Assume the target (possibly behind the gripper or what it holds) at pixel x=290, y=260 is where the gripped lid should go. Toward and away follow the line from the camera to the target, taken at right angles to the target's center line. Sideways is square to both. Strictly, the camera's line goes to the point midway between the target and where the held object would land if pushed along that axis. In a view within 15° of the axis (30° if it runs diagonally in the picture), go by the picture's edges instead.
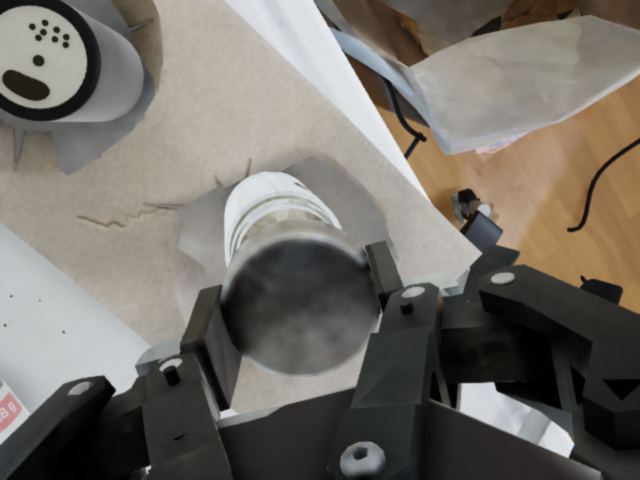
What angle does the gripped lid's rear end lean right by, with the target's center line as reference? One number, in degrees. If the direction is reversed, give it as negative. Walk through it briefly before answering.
Leading end at [300, 290]
10 mm back along its center line: [300, 304]
If it were straight, that would be at [304, 300]
The difference has a component of 5.4 px left
At about 3.58 px/mm, that's 5.4 / 3.58 = 1.5 mm
Its rear end leans asin(1.5 / 10) = 9° that way, so its leading end points right
=> -9

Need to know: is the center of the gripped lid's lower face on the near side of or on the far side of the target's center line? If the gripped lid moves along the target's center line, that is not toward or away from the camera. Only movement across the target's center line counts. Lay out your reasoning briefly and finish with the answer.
Leading end at [300, 290], target at [290, 260]
Gap along the axis ≈ 26.0 mm
Pushed straight on, it lands at [291, 268]
Its miss has a component of 7.9 px to the far side
Scale that way ≈ 2.88 px/mm
Offset = 7.9 / 2.88 = 2.7 mm
=> Far side

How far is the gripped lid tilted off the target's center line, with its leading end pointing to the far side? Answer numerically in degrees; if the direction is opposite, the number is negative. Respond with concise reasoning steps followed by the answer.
Leading end at [300, 290]
10 mm back along its center line: [300, 304]
If it were straight, that would be at [304, 300]
The difference has a component of 2.6 px to the far side
At about 3.39 px/mm, that's 2.6 / 3.39 = 0.8 mm
Its rear end leans asin(0.8 / 10) = 5° that way, so its leading end points to the near side
=> -5
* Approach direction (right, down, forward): [-0.15, -0.20, 0.97]
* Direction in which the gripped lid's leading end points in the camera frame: [-0.04, -0.33, 0.94]
